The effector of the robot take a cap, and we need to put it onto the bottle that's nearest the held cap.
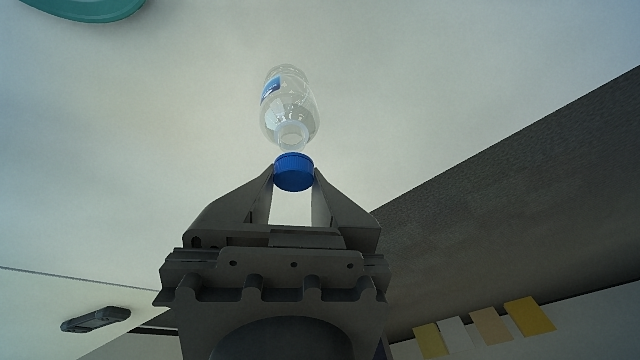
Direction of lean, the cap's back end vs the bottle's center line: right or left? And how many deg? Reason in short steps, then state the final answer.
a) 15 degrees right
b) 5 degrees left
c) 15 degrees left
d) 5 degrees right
Leading end at [294, 165]
10 mm back along its center line: [293, 176]
If it were straight, that would be at [294, 174]
The difference has a component of 1.3 px left
At about 1.38 px/mm, that's 1.3 / 1.38 = 0.9 mm
Its back end leans asin(0.9 / 10) = 5° that way, so its leading end points right
=> b
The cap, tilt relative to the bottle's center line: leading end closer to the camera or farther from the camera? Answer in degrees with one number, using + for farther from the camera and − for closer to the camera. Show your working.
Leading end at [294, 165]
10 mm back along its center line: [293, 176]
If it were straight, that would be at [294, 174]
The difference has a component of 1.8 px farther from the camera
At about 1.01 px/mm, that's 1.8 / 1.01 = 1.8 mm
Its back end leans asin(1.8 / 10) = 10° that way, so its leading end points closer to the camera
=> -10
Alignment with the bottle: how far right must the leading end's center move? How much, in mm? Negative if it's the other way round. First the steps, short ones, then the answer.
Leading end at [294, 165], bottle at [292, 143]
Gap along the axis ≈ 32.2 mm
Pushed straight on, it lands at [292, 141]
Its miss has a component of 0.1 px left
Scale that way ≈ 1.16 px/mm
Offset = 0.1 / 1.16 = 0.1 mm
=> 0.1
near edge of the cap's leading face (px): [292, 151]
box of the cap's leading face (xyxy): [273, 151, 314, 177]
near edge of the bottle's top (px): [291, 131]
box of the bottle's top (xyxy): [278, 131, 305, 154]
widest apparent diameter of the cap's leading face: 40 px
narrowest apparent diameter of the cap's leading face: 25 px
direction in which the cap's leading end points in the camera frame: [-0.05, -0.82, 0.58]
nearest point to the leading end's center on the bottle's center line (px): [294, 167]
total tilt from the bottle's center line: 12 degrees
